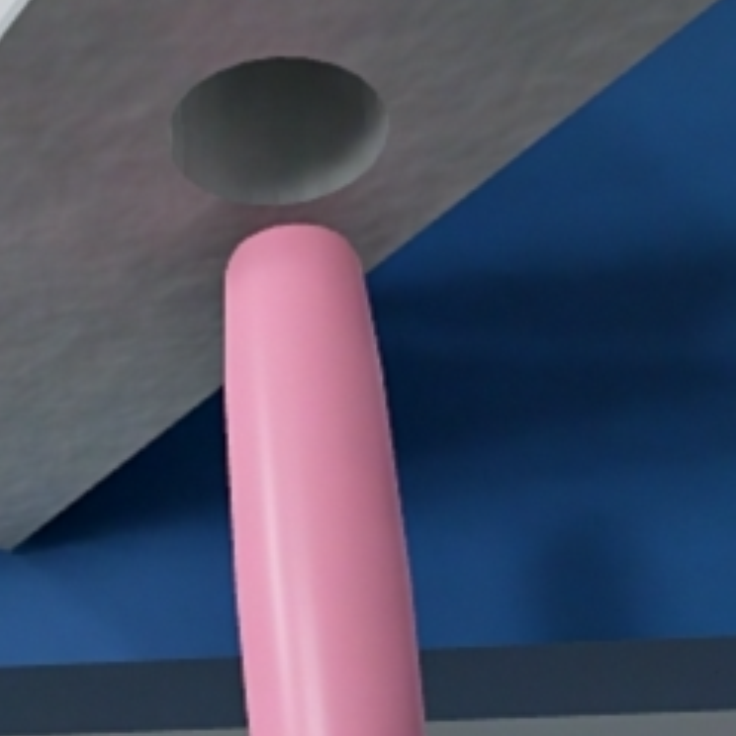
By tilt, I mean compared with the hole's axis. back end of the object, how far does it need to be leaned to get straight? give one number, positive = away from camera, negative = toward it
-3.7°
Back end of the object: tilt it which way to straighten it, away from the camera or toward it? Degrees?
Toward the camera, 3.7°
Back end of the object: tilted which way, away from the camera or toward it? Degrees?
Away from the camera, 3.7°
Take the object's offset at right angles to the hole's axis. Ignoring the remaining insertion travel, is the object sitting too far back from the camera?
Yes.
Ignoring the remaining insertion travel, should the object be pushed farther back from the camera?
No.
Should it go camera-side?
Yes.
